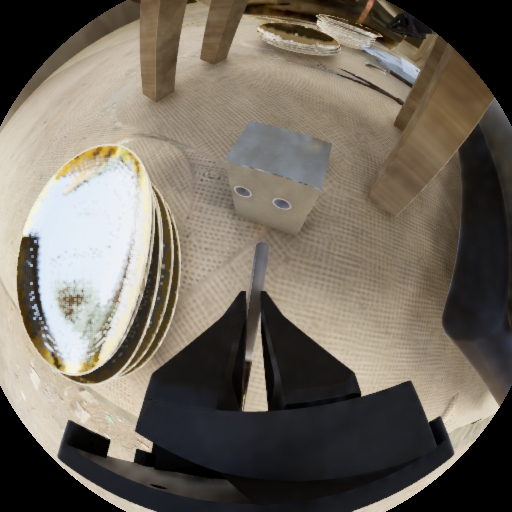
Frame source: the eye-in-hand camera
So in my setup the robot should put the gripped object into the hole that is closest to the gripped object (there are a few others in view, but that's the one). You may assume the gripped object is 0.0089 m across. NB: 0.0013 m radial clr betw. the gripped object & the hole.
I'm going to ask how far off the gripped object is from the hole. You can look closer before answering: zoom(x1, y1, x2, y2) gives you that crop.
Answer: zoom(200, 160, 340, 300)
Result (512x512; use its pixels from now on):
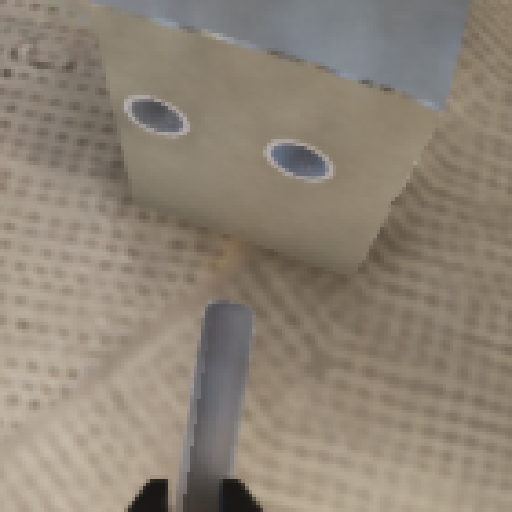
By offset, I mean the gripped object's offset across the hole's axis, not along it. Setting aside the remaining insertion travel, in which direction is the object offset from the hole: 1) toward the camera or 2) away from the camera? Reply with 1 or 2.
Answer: 1
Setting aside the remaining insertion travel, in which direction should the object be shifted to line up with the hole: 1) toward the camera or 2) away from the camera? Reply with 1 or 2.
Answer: 2
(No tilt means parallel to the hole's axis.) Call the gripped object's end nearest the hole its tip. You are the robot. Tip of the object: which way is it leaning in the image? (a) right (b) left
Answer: b
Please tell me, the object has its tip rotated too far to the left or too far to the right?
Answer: Too far to the left.
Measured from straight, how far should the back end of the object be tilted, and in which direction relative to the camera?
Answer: 7°, toward the camera
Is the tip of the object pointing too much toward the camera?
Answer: Yes
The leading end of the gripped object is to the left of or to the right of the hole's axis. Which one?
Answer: Left
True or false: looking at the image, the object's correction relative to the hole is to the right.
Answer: True
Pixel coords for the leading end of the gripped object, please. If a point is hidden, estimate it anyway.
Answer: (231, 304)
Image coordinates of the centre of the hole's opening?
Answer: (299, 161)
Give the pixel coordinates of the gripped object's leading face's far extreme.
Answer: (229, 308)
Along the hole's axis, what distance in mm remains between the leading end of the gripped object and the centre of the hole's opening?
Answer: 34.2 mm
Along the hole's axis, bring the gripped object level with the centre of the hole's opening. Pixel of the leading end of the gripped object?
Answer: (292, 138)
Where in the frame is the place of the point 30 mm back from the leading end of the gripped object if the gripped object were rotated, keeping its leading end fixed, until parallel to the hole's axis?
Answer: (168, 474)
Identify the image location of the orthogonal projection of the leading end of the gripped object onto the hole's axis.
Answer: (241, 321)
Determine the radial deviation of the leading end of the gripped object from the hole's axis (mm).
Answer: 7.8 mm
